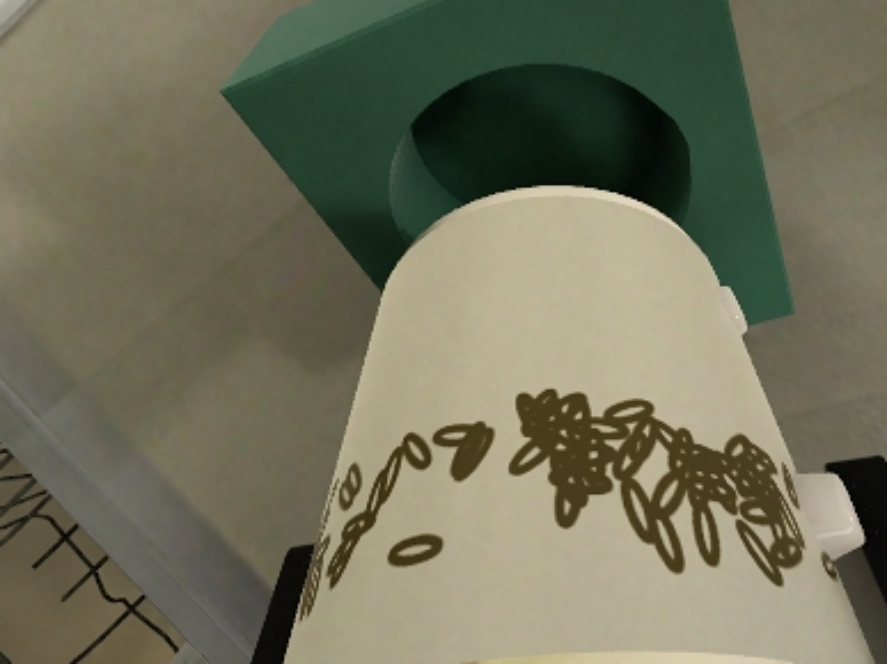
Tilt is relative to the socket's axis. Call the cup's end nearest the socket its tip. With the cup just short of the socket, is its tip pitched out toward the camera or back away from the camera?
Out toward the camera
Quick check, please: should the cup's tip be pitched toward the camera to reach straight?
No
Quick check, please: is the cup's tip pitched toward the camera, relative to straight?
Yes
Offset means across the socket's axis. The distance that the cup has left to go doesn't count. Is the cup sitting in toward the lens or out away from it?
out
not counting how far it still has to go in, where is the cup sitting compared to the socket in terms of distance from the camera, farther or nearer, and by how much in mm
farther, 3.4 mm
